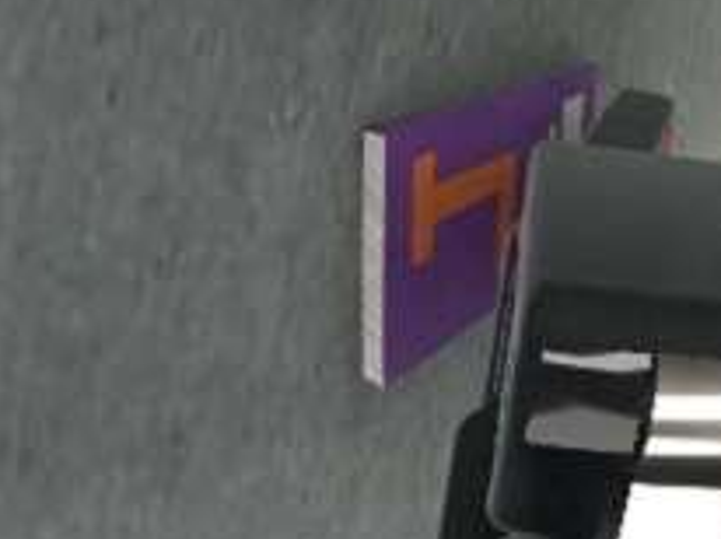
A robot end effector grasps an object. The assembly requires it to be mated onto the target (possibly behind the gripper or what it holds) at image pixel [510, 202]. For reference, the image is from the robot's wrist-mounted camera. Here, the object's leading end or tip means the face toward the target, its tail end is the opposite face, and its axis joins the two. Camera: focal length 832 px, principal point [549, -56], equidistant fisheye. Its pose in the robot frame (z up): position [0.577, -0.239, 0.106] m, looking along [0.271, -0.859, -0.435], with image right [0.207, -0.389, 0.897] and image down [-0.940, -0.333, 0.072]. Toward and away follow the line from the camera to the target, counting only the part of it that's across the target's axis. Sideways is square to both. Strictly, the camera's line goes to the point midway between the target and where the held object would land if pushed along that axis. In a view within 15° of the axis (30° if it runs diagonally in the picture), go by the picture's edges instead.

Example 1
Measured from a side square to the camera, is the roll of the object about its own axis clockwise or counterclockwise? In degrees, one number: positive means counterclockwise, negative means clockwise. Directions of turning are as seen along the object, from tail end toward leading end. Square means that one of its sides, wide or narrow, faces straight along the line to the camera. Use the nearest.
27

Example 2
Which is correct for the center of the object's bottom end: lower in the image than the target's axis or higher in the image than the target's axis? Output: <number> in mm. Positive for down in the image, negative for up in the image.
8.3

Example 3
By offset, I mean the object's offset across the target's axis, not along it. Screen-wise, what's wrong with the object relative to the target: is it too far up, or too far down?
It's too far down on the screen.

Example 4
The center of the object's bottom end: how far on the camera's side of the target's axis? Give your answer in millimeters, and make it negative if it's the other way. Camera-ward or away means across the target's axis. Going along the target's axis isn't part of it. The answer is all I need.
5.9

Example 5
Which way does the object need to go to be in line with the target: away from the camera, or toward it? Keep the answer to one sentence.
It needs to go away from the camera.

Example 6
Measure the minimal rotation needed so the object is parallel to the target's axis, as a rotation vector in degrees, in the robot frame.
[-13, 2, 0]

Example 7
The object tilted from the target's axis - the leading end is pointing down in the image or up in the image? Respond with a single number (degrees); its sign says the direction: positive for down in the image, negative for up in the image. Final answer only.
-1

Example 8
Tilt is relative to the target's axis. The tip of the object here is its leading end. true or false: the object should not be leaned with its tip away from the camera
false

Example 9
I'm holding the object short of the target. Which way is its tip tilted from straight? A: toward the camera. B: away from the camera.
A

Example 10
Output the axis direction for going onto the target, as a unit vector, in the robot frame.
[0.00, 0.00, -1.00]

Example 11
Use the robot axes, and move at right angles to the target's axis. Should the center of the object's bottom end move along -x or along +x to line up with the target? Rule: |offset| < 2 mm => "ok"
+x

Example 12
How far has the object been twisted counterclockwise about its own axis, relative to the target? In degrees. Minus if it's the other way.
3

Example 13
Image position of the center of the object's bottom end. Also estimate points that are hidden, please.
[557, 245]

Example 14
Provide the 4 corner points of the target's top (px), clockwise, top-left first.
[387, 131], [599, 62], [584, 242], [384, 390]

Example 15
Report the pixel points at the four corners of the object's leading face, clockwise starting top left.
[617, 89], [586, 253], [469, 460], [505, 231]

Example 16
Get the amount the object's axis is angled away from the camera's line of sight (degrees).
81°

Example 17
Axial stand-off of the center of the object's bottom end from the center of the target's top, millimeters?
18.6 mm

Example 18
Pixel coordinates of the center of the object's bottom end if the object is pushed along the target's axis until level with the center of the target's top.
[493, 229]
